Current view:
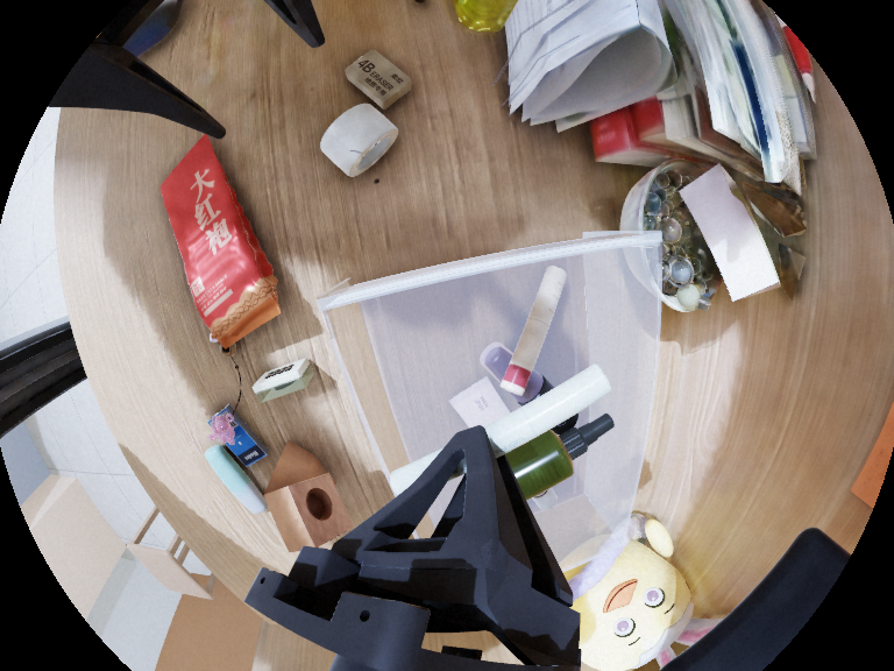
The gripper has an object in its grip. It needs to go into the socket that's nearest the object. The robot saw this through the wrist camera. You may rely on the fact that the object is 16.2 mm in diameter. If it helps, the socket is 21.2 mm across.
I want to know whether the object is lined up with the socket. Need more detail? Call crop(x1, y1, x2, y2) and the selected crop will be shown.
crop(270, 430, 440, 600)
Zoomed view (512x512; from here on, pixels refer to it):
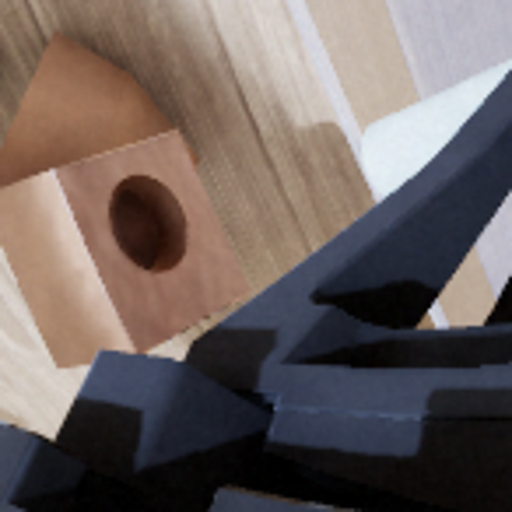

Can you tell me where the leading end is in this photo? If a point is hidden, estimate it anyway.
[391, 166]

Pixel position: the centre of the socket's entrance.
[149, 223]

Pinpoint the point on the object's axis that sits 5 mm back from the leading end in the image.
[414, 156]

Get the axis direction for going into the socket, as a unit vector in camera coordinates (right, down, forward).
[-0.84, 0.49, 0.25]

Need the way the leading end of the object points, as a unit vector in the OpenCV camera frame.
[-0.83, 0.52, 0.21]

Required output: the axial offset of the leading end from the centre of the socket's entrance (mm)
63 mm

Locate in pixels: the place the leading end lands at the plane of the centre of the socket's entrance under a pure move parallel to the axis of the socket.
[157, 240]

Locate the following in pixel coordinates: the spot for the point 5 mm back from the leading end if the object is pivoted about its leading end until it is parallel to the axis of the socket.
[414, 157]

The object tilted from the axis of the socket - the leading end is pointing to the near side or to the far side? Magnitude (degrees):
near side, 1 degree

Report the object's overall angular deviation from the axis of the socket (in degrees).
3 degrees
